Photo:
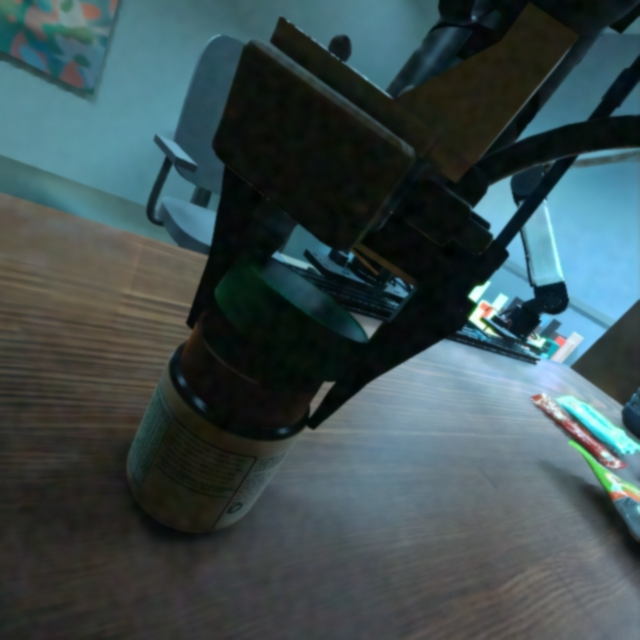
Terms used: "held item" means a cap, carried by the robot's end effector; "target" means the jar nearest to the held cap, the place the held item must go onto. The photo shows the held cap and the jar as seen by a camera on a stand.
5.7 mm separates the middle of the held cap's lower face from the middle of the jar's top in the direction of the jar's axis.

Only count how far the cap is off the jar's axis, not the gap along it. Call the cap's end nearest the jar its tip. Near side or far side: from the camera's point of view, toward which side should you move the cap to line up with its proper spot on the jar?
Near side

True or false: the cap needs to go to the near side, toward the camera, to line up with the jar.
True

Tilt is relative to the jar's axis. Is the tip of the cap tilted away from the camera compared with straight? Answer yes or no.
no

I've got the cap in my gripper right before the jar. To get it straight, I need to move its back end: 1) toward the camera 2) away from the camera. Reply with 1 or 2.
1

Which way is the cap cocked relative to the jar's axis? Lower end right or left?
left

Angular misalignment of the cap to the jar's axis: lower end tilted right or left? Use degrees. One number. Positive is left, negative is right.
+6.7
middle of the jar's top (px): (264, 345)
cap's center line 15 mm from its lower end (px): (301, 303)
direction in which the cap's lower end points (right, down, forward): [-0.59, 0.78, 0.22]
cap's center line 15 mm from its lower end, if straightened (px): (297, 302)
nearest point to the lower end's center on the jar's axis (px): (270, 334)
